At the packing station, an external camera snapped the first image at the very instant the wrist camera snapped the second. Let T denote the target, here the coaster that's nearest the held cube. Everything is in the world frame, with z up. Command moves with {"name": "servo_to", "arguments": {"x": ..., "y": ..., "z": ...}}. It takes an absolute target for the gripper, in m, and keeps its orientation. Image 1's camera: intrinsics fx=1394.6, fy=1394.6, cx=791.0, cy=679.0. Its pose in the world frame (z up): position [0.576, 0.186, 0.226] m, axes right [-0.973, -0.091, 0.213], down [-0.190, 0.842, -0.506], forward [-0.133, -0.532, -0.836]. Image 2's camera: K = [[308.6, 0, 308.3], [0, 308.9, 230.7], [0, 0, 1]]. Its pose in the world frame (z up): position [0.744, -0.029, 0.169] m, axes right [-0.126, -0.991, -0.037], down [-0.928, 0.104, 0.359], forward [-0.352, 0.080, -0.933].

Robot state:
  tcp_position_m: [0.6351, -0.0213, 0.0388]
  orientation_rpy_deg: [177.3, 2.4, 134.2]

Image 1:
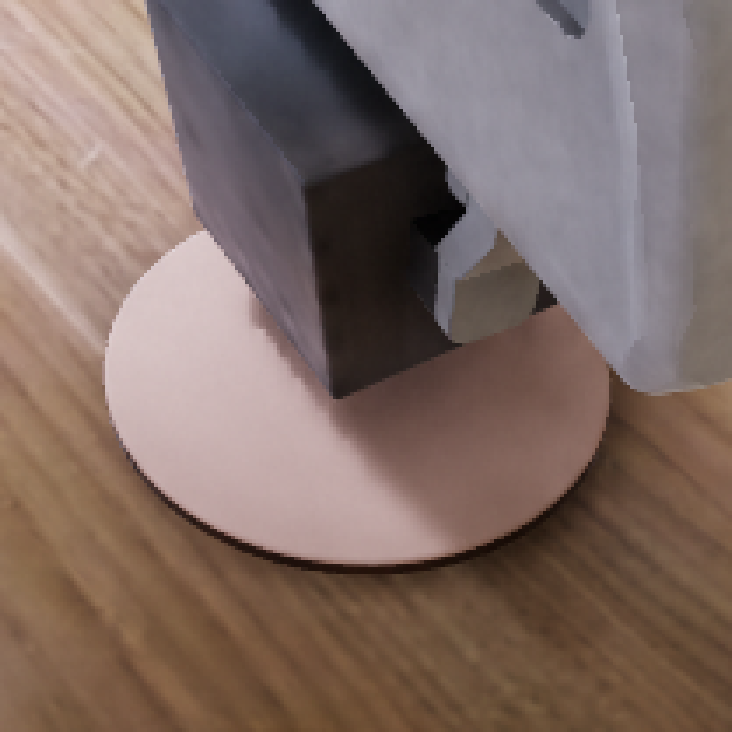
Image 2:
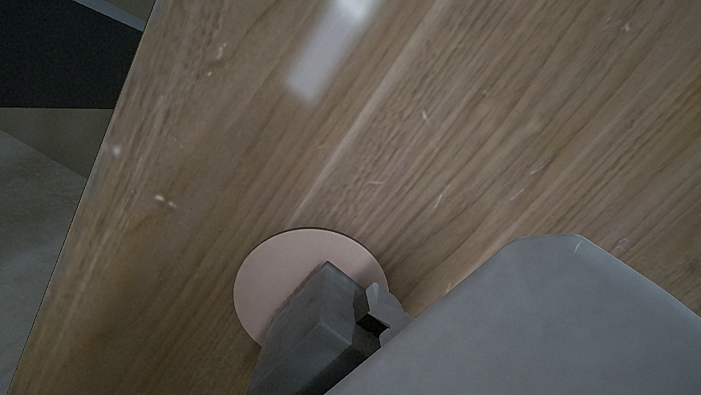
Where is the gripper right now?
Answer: [0.6351, -0.0213, 0.0388]

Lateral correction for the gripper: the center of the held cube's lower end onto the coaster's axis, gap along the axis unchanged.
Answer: {"name": "servo_to", "arguments": {"x": 0.6364, "y": -0.0067, "z": 0.0388}}
